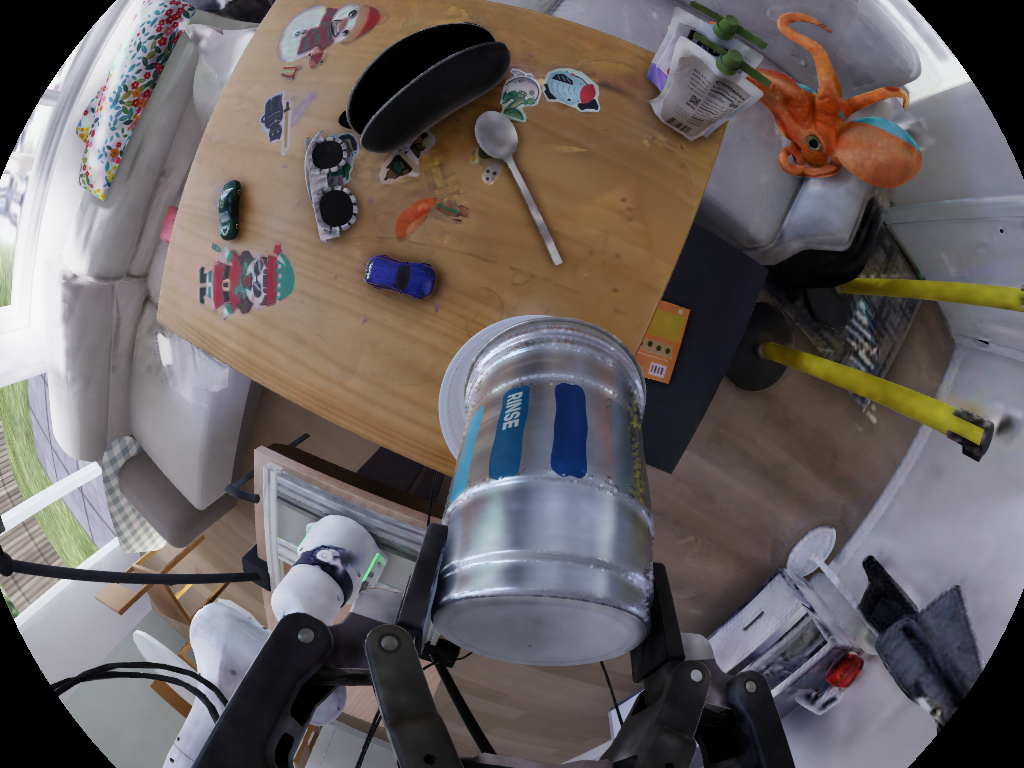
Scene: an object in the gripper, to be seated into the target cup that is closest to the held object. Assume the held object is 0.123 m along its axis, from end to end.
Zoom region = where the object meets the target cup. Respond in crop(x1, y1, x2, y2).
crop(290, 120, 820, 650)
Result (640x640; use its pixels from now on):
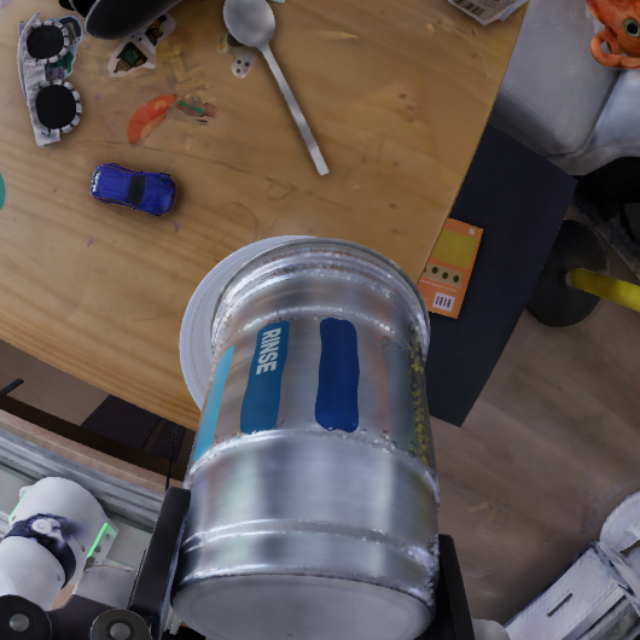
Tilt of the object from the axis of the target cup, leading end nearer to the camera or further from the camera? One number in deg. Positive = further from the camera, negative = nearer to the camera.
-18
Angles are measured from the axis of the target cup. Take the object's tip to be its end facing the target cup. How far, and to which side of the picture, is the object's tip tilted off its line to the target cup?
5° to the right
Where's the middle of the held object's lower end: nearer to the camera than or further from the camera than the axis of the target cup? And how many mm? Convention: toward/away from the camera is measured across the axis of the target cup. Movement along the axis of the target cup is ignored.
14.3 mm nearer
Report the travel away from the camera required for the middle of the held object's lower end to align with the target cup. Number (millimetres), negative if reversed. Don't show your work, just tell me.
14.3
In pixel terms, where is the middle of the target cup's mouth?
x=295, y=355
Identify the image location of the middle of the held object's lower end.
x=319, y=339
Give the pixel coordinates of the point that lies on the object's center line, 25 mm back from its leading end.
x=318, y=377
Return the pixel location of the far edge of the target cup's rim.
x=301, y=453
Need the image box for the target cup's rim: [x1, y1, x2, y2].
[184, 242, 405, 453]
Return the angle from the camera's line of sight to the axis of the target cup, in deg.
19
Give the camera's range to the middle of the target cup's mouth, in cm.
22.5 cm
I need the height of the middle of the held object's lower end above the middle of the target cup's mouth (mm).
23.3
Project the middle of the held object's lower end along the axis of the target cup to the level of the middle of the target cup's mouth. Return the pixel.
x=317, y=326
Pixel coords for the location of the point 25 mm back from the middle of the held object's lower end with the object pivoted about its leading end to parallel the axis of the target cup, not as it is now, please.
x=322, y=358
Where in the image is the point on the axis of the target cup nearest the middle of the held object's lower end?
x=295, y=372
